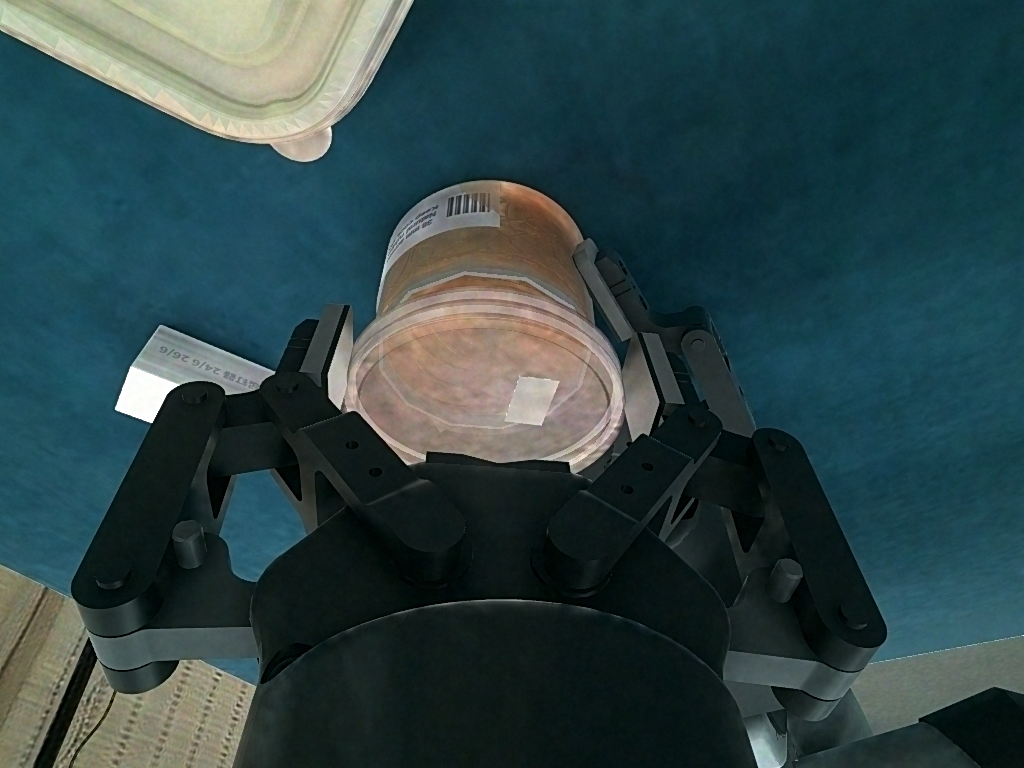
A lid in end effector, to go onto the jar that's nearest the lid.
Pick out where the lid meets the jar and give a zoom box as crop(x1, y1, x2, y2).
crop(260, 160, 700, 600)
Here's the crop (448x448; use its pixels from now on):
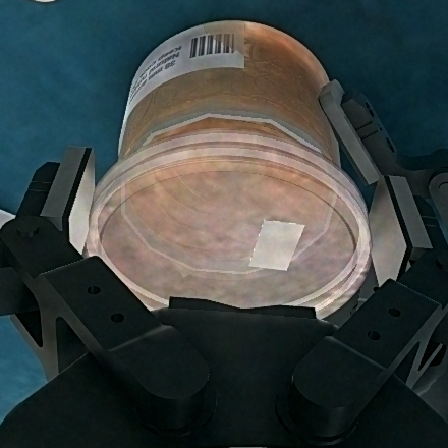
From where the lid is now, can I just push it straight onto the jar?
No. Swing the lid's back end 4° nearer to the camera, pivoting on its leading end. Move the lid 16.2 mm further from the camera. Then push it straight on.
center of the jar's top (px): (228, 203)
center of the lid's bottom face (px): (229, 234)
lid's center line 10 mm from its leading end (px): (228, 259)
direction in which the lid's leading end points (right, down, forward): [0.00, -0.76, 0.66]
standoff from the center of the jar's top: 31.5 mm
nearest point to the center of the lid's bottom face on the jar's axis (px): (226, 268)
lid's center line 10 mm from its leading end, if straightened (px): (228, 258)
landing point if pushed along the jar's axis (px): (230, 169)
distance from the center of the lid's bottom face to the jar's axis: 16.2 mm
